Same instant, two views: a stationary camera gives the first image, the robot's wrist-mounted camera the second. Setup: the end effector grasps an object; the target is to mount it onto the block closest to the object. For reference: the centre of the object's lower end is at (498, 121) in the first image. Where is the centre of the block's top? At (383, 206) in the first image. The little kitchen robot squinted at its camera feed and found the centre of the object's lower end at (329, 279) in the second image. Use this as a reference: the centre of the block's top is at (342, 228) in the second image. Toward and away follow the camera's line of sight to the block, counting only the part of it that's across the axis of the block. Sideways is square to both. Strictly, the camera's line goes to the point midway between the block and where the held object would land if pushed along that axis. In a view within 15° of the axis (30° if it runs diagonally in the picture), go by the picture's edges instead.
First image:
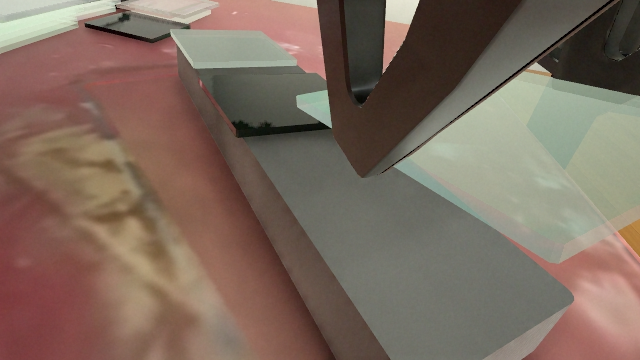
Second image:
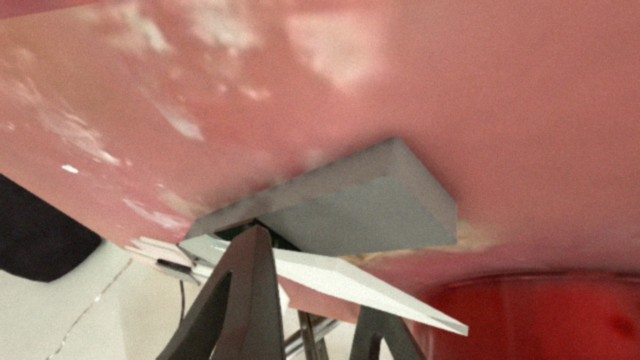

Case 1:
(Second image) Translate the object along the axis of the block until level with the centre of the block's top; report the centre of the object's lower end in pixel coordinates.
(347, 209)

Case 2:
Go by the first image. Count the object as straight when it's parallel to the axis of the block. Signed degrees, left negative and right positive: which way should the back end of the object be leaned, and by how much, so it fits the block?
+12°

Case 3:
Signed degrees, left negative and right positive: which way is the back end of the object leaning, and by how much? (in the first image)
-12°

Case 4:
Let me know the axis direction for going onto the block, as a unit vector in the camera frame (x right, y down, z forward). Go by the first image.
[-0.15, 0.82, 0.56]

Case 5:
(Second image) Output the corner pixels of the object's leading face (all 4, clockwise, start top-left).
(213, 238), (343, 258), (468, 327), (323, 287)

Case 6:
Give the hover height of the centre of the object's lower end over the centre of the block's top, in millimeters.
32.2 mm

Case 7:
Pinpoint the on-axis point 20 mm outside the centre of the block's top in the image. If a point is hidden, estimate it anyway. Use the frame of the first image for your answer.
(401, 145)

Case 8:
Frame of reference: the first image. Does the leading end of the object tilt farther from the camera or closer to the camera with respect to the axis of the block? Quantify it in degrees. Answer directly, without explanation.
Closer, 1°

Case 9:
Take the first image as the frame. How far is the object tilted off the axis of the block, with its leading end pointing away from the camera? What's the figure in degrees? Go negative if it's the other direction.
-1

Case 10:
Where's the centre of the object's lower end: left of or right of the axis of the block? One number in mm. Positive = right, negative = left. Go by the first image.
+19.2

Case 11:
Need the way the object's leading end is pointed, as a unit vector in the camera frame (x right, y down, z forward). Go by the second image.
[0.32, -0.86, 0.40]

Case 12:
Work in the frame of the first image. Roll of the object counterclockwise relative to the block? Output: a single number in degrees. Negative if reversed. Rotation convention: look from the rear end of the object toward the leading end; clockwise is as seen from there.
-1

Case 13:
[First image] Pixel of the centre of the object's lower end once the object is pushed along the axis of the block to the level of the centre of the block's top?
(451, 226)

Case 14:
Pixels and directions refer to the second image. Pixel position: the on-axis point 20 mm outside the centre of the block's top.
(333, 266)

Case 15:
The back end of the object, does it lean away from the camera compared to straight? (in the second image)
Yes
